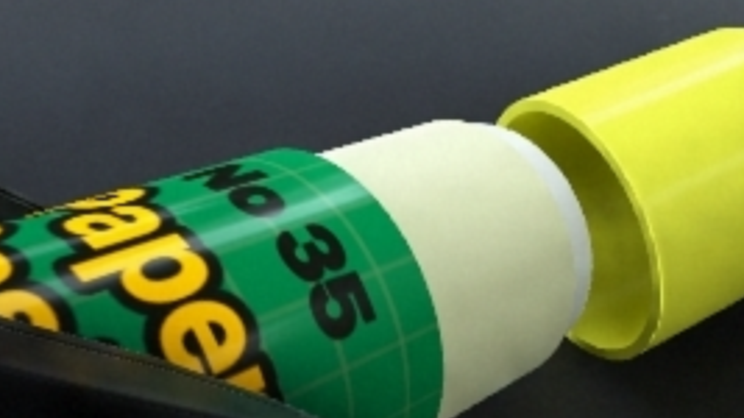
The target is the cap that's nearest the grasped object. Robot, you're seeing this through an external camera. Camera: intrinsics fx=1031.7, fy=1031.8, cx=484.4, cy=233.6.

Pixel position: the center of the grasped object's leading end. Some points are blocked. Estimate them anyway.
(497, 238)
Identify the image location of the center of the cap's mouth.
(566, 232)
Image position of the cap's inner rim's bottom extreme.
(618, 349)
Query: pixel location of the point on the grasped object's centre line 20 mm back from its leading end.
(356, 299)
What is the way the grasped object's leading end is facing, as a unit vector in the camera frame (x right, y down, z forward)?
[0.64, -0.27, 0.72]
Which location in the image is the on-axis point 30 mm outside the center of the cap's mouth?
(319, 343)
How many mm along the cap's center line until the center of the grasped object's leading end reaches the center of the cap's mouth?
8.6 mm
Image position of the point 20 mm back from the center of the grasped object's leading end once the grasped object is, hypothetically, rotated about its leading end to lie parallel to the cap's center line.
(325, 313)
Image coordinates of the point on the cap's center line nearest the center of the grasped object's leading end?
(501, 262)
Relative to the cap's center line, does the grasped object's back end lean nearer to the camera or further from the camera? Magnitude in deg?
20° nearer
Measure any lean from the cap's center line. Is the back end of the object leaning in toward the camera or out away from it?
toward
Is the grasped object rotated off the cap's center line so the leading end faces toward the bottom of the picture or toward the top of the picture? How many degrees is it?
0°
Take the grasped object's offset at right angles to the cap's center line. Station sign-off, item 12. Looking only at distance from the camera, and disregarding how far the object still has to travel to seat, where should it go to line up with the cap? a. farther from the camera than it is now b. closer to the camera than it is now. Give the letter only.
a
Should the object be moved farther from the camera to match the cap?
Yes
